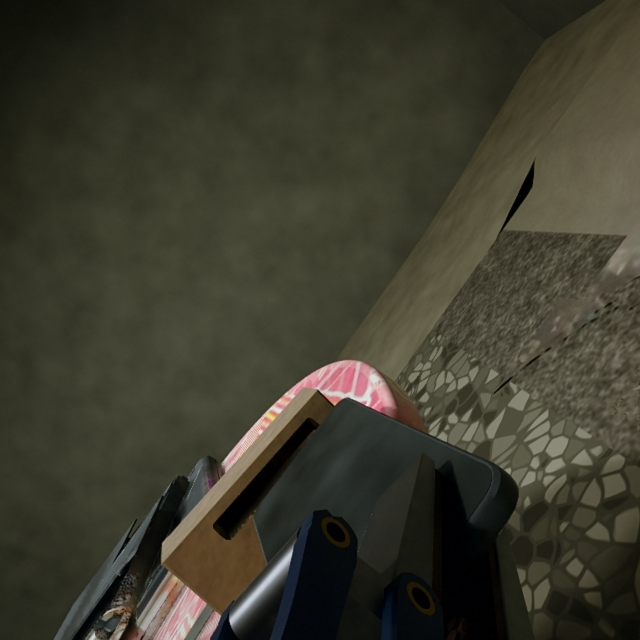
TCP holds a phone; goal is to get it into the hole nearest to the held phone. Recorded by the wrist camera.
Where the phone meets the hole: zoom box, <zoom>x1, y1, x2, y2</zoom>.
<zoom>170, 280, 460, 570</zoom>
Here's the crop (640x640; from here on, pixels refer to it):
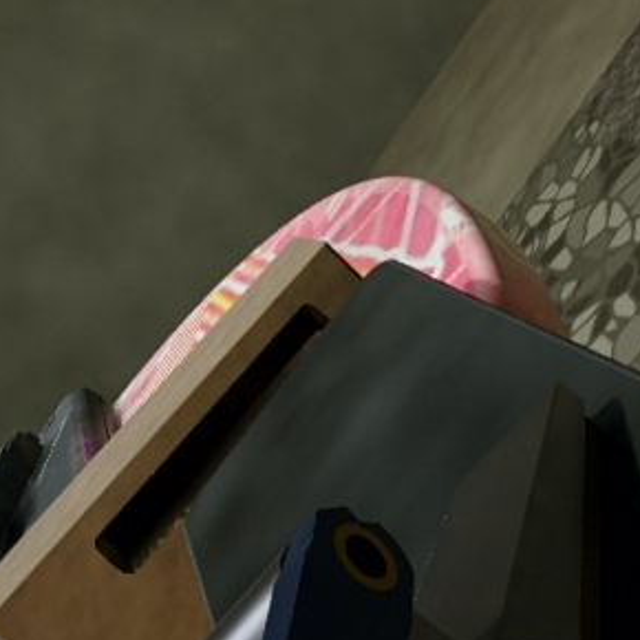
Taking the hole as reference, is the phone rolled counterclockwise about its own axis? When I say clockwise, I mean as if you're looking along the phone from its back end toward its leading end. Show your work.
Across its leading end, its midline runs from x=202, y=514 to x=384, y=276
Matched to the hole, that would run from x=192, y=506 to x=393, y=284
So it's rolled about 5° counterclockwise
Final answer: yes
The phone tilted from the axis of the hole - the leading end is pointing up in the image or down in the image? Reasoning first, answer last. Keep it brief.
Leading end at x=295, y=393
50 mm back along its center line: x=342, y=450
If it were straight, that would be at x=352, y=433
The difference has a component of 17.1 px down in the image
At about 5.39 px/mm, that's 17.1 / 5.39 = 3.2 mm
Its back end leans asin(3.2 / 50) = 4° that way, so its leading end points up in the image
Final answer: up
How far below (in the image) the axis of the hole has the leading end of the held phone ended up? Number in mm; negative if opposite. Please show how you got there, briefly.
Leading end at x=295, y=393, hole at x=221, y=435
Gap along the axis ≈ 34.9 mm
Pushed straight in, it lands at x=264, y=372
Its miss has a component of 61.6 px up in the image
Scale that way ≈ 4.02 px/mm
Offset = 61.6 / 4.02 = 15.3 mm
Final answer: -15.3
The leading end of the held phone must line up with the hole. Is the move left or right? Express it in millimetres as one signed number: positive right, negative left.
-11.2
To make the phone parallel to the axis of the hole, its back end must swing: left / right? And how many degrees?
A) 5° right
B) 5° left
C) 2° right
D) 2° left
C
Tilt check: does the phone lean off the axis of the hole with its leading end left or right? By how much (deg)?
2° right
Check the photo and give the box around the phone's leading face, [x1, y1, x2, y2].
[188, 265, 397, 525]
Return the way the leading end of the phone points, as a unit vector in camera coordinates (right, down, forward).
[-0.21, 0.02, 0.98]
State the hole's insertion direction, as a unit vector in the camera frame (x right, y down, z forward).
[-0.25, 0.08, 0.97]
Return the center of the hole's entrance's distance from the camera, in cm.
33.0 cm
